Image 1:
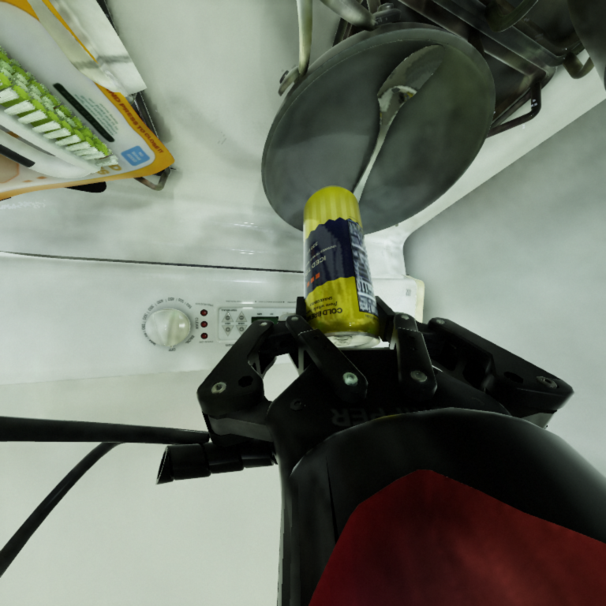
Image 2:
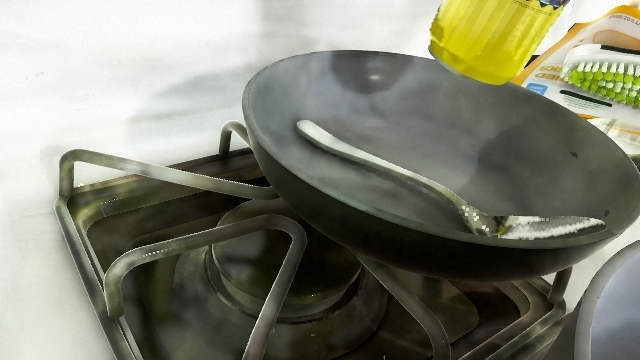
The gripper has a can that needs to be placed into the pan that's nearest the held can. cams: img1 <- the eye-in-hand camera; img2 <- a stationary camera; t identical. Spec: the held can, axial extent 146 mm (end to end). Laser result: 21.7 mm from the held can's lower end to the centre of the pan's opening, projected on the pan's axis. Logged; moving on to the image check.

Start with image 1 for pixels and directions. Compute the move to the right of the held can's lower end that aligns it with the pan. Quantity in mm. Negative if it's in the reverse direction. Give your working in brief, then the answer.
Leading end at (330,206), pan at (360,184)
Gap along the axis ≈ 21.7 mm
Pushed straight in, it lands at (328,188)
Its miss has a component of 33.2 px to the left
Scale that way ≈ 0.99 px/mm
Offset = 33.2 / 0.99 = 33.5 mm
=> 33.5

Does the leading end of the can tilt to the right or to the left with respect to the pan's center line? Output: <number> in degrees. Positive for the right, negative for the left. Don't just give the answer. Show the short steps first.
Leading end at (330,206)
50 mm back along its center line: (333,243)
If it were straight, that would be at (334,250)
The difference has a component of 0.9 px to the right
At about 1.05 px/mm, that's 0.9 / 1.05 = 0.9 mm
Its tail end leans asin(0.9 / 50) = 1° that way, so its leading end points to the left
=> -1

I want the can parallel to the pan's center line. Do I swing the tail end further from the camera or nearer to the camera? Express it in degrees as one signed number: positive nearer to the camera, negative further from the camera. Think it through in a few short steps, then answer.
If it were straight, the can would be seen about 52° from end-on
It's seen about 39° from end-on
Its tail end leans 52 - 39 = 13° nearer to the camera, so its leading end points further from the camera
=> -13

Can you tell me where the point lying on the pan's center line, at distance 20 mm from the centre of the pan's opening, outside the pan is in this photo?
(363,200)

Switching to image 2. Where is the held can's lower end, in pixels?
(464,64)

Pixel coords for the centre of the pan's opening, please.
(436,118)

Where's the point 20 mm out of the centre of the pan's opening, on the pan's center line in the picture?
(446,83)

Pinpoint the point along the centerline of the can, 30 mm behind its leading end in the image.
(494,15)

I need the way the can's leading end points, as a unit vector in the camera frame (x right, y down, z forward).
[-0.34, 0.73, 0.60]

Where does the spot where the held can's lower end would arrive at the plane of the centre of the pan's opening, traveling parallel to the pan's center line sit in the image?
(453,99)

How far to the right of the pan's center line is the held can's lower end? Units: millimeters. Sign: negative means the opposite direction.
6.0

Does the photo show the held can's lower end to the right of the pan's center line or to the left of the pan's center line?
Right
